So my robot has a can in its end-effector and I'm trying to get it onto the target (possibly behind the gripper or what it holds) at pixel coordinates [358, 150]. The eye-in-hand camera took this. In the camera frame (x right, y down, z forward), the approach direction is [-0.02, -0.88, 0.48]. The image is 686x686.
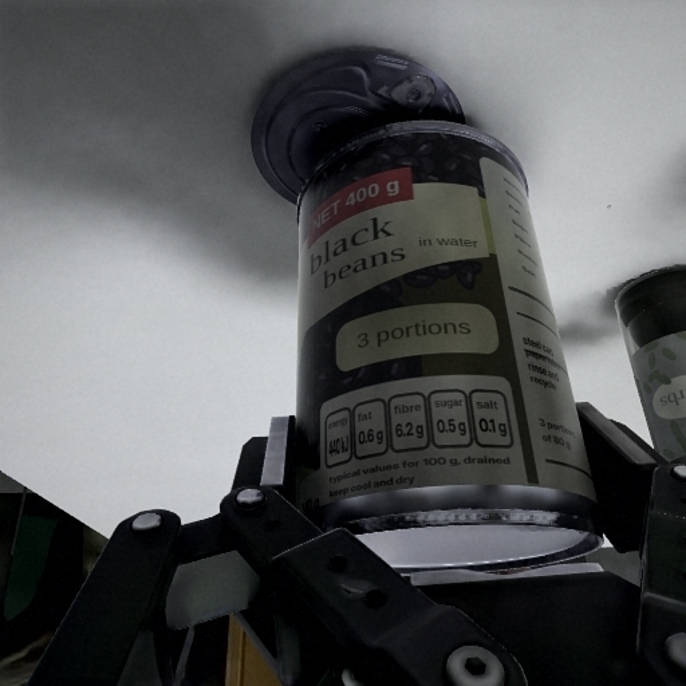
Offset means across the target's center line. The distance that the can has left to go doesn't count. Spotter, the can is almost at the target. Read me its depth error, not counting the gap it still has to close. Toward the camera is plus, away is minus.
-17.2 mm

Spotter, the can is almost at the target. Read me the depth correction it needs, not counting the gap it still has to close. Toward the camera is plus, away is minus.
+17.2 mm

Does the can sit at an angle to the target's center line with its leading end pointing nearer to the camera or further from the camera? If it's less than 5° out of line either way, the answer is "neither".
neither

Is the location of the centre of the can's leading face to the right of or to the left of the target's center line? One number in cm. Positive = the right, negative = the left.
1.52

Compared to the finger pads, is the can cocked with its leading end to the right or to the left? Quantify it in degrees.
right, 2°

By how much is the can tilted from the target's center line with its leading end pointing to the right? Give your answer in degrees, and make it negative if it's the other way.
0

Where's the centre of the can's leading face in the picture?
(410, 211)

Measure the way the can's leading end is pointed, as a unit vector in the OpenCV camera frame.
[-0.02, -0.88, 0.48]

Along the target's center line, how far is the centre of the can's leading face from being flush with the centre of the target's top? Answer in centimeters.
1.18 cm

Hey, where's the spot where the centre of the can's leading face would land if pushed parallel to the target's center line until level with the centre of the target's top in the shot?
(407, 184)

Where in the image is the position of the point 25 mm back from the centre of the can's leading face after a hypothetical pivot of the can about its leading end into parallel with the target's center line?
(416, 274)
